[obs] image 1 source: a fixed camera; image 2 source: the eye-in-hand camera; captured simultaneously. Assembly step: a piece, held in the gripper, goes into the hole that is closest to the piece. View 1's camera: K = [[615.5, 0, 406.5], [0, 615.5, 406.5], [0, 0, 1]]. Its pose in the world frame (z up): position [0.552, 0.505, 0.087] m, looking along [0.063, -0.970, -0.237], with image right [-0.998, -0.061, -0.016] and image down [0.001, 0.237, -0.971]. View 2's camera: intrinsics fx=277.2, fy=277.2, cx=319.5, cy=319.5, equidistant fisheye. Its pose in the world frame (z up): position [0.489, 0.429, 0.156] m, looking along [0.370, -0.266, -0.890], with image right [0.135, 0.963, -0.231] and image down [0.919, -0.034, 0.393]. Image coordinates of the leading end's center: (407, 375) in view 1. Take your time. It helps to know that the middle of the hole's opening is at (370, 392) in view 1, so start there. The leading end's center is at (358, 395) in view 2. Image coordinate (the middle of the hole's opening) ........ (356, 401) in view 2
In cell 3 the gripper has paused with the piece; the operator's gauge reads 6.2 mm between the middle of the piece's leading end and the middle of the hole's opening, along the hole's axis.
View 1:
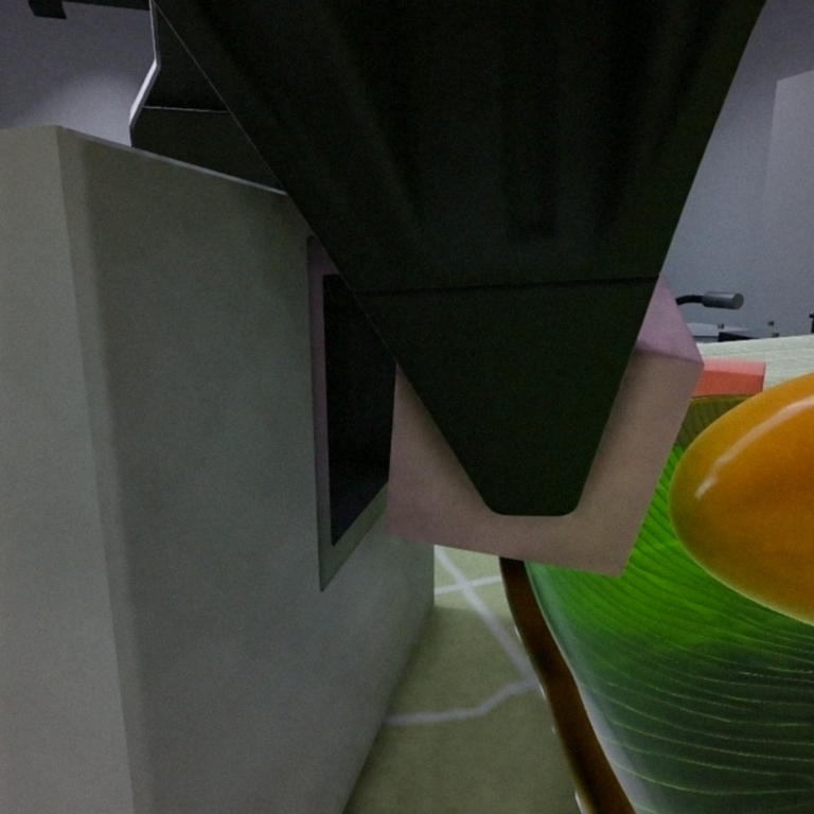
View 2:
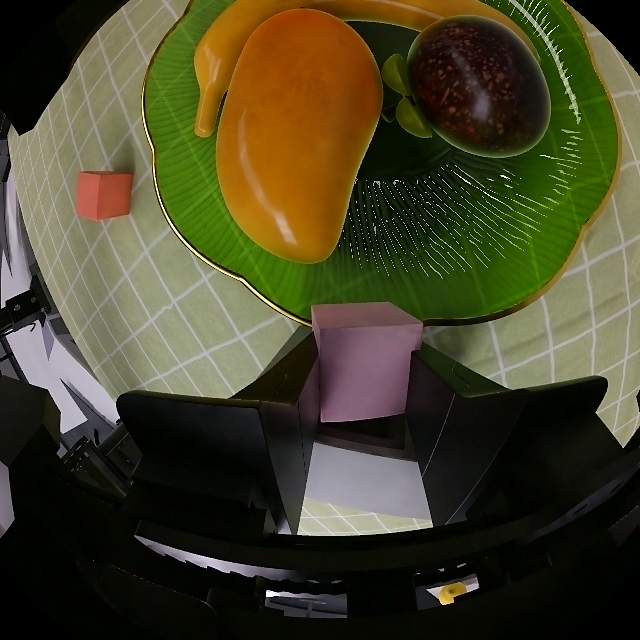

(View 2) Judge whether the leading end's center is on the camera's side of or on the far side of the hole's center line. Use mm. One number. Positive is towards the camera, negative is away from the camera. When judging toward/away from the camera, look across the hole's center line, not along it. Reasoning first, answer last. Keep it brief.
View 2: leading end at (358, 395), hole at (356, 401)
View 1: leading end at (407, 375), hole at (370, 392)
Let g be the gap along the axis, d the offset away from view 2's camera, and s the offset to the right in view 2
s ≈ 0.3 mm
In view 2 it looks 2.7 mm out along the axis: 0.76 g + 0.65 d = 2.7
In view 1 it looks -2.9 mm across the axis (down is positive): 0.97 d + 0.23 s = -2.9
Solving: g = 6.2 mm, d = -3.1 mm
Final answer: 3.1
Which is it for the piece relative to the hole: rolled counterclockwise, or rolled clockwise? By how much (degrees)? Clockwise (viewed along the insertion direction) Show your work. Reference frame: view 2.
Across its leading end, its midline runs from (316, 398) to (397, 391)
Matched to the hole, that would run from (318, 391) to (399, 398)
So it's rolled about 20° counterclockwise
Final answer: Counterclockwise, 20°
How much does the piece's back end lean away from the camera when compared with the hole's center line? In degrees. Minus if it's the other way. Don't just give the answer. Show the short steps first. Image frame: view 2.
If it were straight, the piece would be seen about 51° from end-on
It's seen about 59° from end-on
Its back end leans 59 - 51 = 8° away from the camera, so its leading end points towards the camera
Final answer: 8
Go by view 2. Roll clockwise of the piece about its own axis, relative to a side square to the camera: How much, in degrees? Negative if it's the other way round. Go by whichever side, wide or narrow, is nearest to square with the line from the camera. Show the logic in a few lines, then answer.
Across its leading end, its midline runs from (316, 398) to (397, 391)
Square to the camera, that would run from (317, 393) to (399, 395)
So it's rolled about 13° counterclockwise
Final answer: -13
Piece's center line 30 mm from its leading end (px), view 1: (612, 406)
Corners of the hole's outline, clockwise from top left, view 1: (321, 272), (399, 273), (401, 470), (331, 547)
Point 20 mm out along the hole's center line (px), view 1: (500, 398)
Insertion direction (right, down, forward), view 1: [-0.96, -0.05, 0.26]
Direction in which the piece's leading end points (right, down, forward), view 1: [-0.98, -0.15, 0.10]
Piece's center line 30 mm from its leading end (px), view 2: (360, 322)
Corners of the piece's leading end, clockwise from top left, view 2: (314, 378), (385, 373), (412, 414), (320, 424)
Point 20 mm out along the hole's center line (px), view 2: (363, 362)
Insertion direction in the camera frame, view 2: [-0.06, 0.91, 0.42]
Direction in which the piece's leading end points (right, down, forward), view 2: [0.03, 0.96, 0.26]
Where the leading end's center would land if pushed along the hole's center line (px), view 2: (356, 406)
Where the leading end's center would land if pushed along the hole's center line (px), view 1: (368, 373)
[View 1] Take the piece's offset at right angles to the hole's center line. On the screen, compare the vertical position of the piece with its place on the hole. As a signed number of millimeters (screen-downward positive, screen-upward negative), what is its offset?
-2.9 mm
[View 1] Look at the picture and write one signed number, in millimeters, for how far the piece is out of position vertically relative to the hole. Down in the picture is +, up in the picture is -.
-2.9 mm
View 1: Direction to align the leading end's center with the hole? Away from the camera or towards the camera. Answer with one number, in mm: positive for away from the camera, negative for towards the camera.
1.0
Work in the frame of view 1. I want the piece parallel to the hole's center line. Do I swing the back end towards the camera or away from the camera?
Towards
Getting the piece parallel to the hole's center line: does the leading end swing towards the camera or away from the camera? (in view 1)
Away
